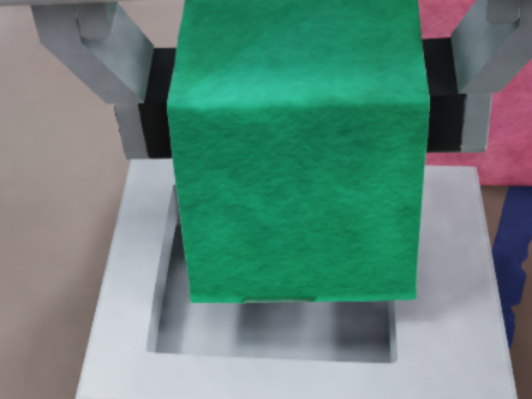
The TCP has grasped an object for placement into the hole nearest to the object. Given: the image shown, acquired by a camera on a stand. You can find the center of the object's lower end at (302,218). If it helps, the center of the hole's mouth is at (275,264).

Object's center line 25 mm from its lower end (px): (296,128)
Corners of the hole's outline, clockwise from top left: (173,182), (387,189), (399,364), (142,353)
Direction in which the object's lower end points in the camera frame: [0.11, 0.77, 0.63]
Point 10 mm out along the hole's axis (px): (275,230)
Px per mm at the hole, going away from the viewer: 3.0
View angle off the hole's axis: 47 degrees
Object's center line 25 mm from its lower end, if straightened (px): (305,126)
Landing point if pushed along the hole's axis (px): (301,245)
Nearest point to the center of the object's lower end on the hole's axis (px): (275,237)
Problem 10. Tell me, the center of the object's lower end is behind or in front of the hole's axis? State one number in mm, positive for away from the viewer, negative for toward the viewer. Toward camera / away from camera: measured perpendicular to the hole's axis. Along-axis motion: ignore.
6.7
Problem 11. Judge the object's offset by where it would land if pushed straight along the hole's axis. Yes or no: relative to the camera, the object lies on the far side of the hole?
Yes
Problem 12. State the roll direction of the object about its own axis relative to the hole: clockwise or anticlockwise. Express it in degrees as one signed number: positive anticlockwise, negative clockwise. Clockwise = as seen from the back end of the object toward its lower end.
0
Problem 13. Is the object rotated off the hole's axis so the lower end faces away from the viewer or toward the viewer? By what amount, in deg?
Away, 2 degrees
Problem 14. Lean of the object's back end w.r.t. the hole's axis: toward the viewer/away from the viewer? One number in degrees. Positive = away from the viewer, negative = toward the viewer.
-2
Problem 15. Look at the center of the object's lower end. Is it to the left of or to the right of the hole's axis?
Right
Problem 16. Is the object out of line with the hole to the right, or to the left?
right
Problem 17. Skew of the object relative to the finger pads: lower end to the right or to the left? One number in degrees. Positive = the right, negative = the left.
1
